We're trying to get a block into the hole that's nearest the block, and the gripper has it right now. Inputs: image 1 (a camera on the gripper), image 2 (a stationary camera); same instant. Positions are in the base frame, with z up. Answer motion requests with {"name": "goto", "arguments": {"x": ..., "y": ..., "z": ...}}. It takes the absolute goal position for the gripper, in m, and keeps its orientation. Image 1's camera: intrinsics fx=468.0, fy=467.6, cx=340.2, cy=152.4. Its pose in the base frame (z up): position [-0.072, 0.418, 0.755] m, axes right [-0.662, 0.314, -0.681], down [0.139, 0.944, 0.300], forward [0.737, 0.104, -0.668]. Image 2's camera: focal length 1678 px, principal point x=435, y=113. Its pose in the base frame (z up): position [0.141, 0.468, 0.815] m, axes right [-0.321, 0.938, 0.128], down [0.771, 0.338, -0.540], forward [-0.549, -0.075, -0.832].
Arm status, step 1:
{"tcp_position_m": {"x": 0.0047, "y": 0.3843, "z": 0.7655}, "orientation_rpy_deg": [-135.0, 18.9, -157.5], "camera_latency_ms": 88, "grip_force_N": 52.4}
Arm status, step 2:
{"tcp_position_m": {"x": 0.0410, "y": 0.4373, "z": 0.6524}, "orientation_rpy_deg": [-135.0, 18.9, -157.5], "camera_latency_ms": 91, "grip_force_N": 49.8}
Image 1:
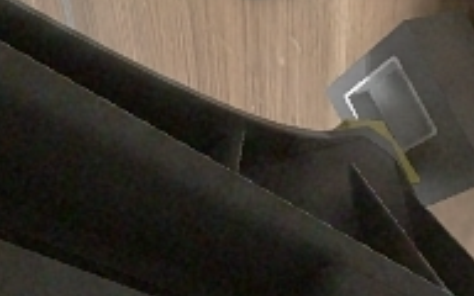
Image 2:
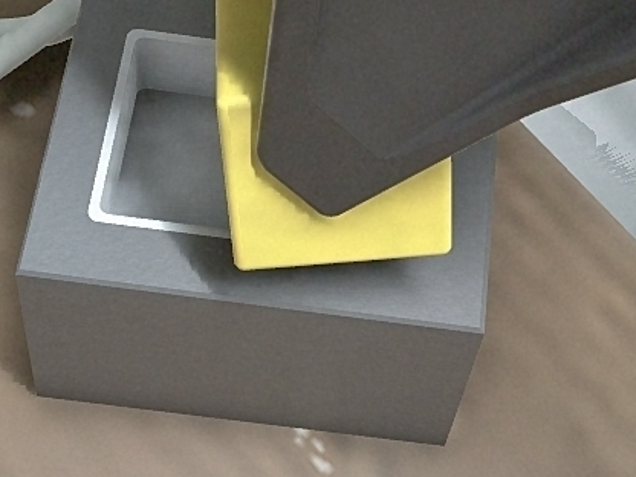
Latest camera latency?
91 ms

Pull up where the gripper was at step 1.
{"x": 0.0047, "y": 0.3843, "z": 0.7655}

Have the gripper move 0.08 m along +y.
{"name": "goto", "arguments": {"x": 0.0410, "y": 0.5173, "z": 0.6524}}

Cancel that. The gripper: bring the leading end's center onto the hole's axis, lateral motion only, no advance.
{"name": "goto", "arguments": {"x": 0.0342, "y": 0.4197, "z": 0.6524}}
